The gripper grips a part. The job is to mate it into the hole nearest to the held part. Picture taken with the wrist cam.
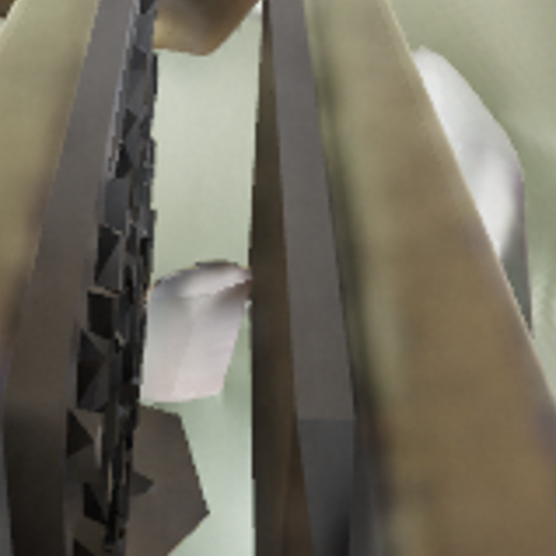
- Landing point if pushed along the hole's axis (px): [132, 447]

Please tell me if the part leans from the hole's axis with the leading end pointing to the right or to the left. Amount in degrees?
Right, 3°

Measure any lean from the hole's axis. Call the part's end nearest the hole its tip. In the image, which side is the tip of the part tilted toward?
Right

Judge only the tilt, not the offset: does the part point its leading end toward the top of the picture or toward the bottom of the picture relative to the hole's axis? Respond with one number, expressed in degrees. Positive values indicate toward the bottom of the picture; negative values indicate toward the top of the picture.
13
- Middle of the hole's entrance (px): [109, 484]
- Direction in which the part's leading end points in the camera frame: [-0.18, 0.63, 0.76]
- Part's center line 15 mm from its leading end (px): [203, 283]
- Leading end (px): [170, 395]

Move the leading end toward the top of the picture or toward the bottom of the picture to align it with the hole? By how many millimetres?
Down, 3 mm

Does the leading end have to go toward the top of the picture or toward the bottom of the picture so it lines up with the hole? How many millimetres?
Down, 3 mm
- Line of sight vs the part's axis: 31°
